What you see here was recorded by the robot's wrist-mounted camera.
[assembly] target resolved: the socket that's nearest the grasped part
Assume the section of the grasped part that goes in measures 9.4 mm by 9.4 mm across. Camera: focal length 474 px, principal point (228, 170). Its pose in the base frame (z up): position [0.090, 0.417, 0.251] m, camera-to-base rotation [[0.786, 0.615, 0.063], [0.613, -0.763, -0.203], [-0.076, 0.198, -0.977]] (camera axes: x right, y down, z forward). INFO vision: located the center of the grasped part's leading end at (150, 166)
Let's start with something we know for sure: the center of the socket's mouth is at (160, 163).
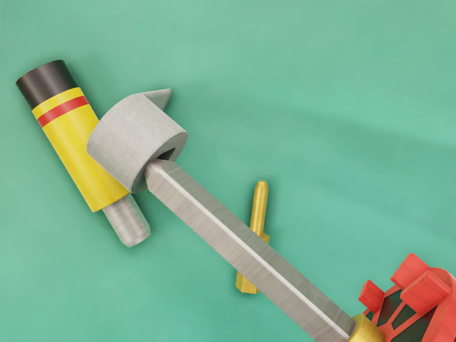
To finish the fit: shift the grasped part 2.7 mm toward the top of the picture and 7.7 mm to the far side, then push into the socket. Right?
Yes. It's already straight, so go ahead.
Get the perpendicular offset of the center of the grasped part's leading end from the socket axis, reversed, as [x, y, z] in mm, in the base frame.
[1.8, 0.3, -8.0]
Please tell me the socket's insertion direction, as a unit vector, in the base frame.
[-0.98, 0.00, -0.22]
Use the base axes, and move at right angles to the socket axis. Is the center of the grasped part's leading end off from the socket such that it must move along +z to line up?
No
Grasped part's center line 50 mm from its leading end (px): (272, 274)
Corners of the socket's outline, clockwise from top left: (158, 155), (177, 146), (162, 170), (143, 180)
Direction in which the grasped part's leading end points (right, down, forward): [-0.75, -0.65, 0.15]
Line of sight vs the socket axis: 75°
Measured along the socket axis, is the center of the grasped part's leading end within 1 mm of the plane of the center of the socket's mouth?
Yes
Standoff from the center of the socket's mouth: 0.5 mm
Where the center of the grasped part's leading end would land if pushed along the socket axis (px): (149, 165)
